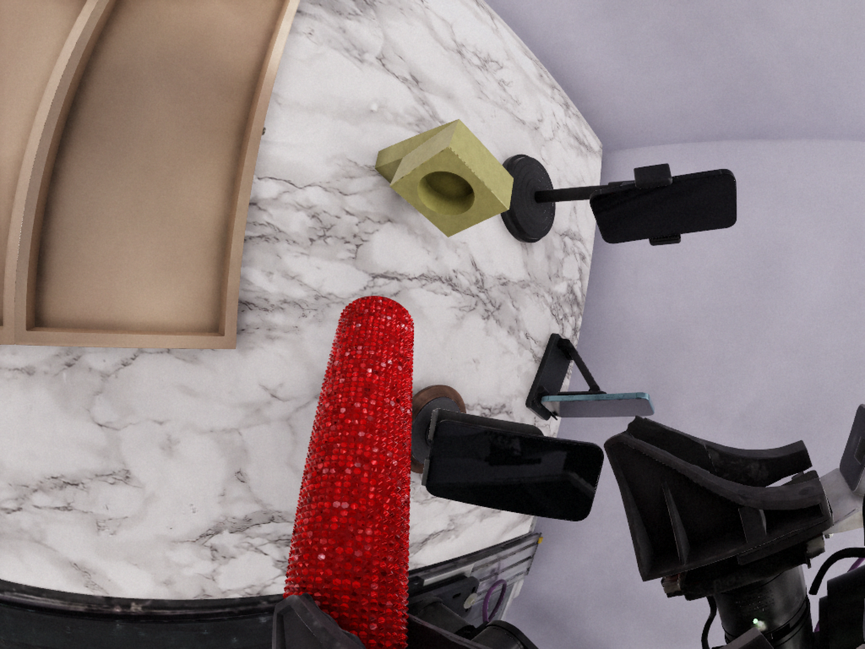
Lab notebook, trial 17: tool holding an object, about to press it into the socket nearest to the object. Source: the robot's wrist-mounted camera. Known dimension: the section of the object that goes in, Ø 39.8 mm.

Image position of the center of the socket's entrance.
(445,194)

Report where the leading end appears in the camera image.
(376,323)

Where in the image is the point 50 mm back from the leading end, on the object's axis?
(366,399)

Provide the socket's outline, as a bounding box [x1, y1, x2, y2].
[417, 171, 474, 215]

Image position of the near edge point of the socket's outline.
(453,173)

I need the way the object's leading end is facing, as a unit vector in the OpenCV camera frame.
[-0.01, -0.66, 0.75]

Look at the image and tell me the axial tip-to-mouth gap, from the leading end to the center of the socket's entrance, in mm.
112.2 mm

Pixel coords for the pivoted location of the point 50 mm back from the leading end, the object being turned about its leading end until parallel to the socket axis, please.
(347,412)

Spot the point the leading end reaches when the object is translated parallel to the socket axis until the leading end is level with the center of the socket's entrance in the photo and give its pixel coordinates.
(427,184)

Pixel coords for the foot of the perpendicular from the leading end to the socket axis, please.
(402,333)

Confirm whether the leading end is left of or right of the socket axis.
left

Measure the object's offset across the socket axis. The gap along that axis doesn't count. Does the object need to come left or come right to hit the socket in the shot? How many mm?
Right, 14.3 mm

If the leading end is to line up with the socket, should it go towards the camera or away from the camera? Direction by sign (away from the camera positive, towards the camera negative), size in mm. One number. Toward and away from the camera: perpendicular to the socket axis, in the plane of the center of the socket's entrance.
+2.8

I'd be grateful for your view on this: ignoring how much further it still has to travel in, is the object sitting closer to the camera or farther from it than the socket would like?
closer

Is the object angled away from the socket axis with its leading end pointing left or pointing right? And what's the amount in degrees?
left, 8°

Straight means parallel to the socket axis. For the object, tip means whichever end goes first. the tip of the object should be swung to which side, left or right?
right

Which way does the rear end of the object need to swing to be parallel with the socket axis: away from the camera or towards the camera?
away

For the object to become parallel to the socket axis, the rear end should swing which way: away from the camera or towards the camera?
away
